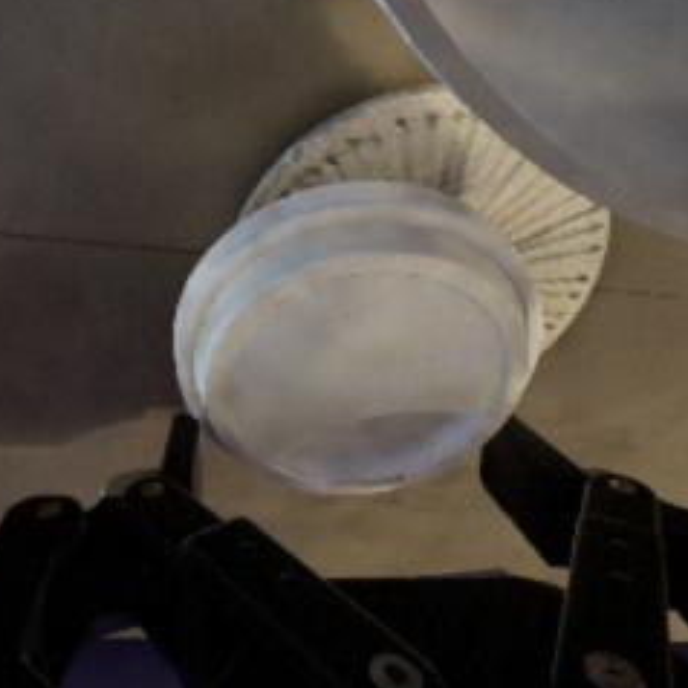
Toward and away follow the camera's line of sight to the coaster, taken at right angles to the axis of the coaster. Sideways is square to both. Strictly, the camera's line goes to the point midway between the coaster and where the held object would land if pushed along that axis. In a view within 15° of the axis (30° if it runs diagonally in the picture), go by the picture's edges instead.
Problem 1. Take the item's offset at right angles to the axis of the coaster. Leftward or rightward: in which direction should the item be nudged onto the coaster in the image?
Rightward
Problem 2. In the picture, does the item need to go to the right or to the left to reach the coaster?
It needs to go to the right.
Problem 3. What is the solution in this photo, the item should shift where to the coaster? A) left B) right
B
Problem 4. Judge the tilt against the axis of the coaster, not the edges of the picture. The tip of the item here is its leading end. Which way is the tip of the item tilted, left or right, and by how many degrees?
Right, 3 degrees
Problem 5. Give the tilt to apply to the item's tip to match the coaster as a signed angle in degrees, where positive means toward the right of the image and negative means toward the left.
-3°
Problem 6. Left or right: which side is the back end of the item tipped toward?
Left
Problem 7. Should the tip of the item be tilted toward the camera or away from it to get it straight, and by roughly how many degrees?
Toward the camera, 2°
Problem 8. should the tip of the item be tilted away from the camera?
no
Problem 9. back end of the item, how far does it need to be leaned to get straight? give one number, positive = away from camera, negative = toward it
+2°
